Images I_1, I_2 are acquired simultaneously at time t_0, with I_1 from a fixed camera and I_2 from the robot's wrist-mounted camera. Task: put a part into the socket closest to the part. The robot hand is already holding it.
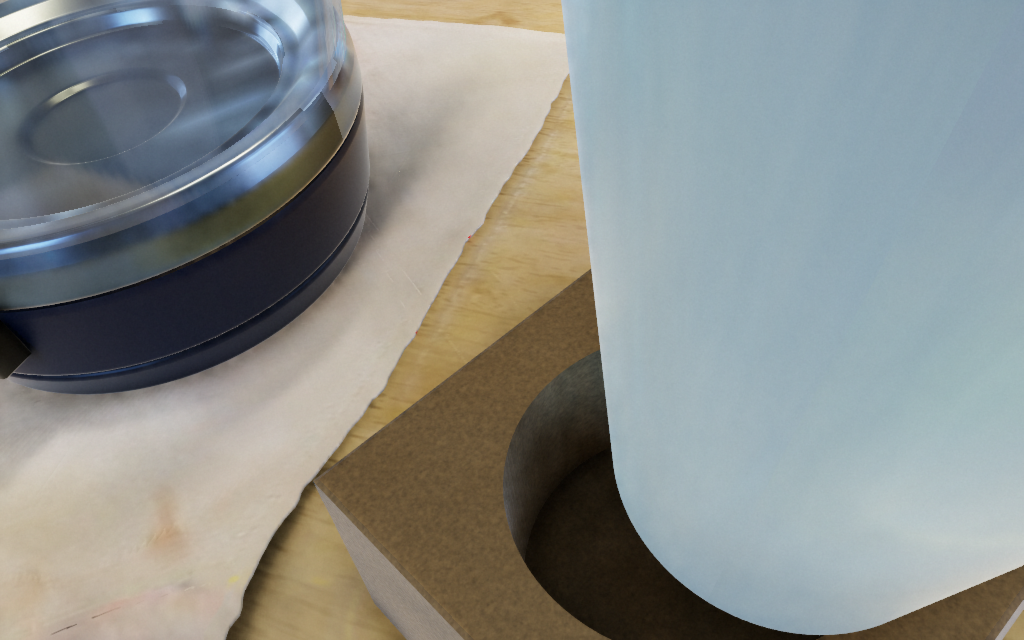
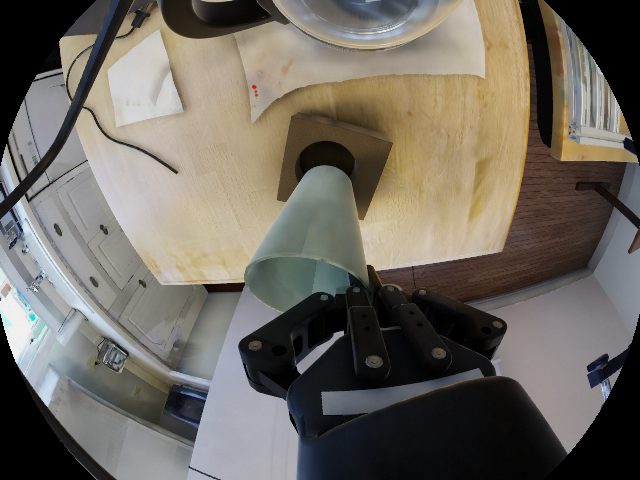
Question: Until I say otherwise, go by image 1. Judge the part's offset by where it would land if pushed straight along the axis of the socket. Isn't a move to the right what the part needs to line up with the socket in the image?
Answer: No

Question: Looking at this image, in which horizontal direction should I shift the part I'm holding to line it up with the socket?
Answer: To the left.

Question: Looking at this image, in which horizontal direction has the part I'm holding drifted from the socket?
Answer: To the right.

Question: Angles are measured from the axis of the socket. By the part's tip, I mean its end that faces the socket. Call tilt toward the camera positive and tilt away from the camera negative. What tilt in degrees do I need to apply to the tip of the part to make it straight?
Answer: +7°

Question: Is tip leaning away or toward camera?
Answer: away

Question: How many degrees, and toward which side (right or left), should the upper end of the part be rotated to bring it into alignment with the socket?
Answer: 8° to the left

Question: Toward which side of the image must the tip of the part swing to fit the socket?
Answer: Right

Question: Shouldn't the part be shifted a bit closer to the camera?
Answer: No
